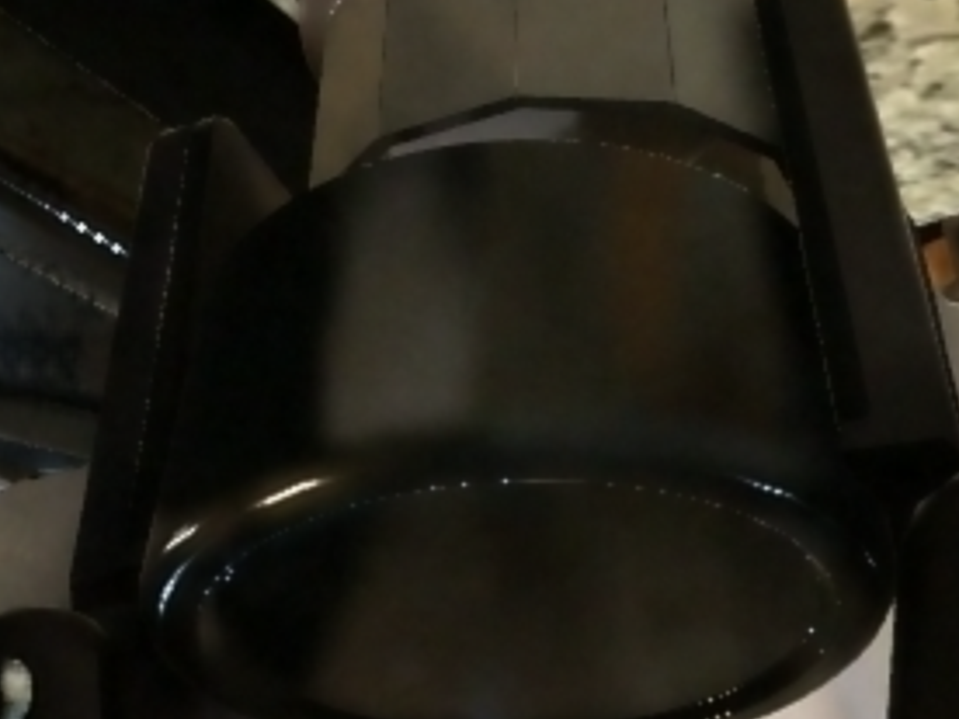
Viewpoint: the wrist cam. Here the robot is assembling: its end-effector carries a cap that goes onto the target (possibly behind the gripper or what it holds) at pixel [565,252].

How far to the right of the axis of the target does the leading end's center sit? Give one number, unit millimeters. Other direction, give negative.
-3.2

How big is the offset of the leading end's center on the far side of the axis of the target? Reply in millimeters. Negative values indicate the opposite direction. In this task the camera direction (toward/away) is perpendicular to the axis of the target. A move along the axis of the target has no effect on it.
-0.5

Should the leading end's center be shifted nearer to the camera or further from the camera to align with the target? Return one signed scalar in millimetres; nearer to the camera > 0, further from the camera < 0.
-0.5

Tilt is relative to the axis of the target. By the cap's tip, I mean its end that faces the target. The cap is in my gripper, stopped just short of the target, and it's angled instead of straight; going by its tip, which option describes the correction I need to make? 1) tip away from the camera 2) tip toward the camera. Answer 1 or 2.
2

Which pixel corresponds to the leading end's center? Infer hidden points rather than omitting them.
(524, 342)

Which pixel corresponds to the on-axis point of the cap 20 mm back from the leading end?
(522, 623)

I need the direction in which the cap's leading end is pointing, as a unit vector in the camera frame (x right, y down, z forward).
[0.01, -0.70, 0.72]

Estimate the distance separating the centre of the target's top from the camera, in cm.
9.7 cm

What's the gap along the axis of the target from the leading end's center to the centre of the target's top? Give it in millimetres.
7.7 mm

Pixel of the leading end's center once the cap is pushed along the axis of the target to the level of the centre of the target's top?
(523, 249)

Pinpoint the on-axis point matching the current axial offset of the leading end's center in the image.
(569, 345)
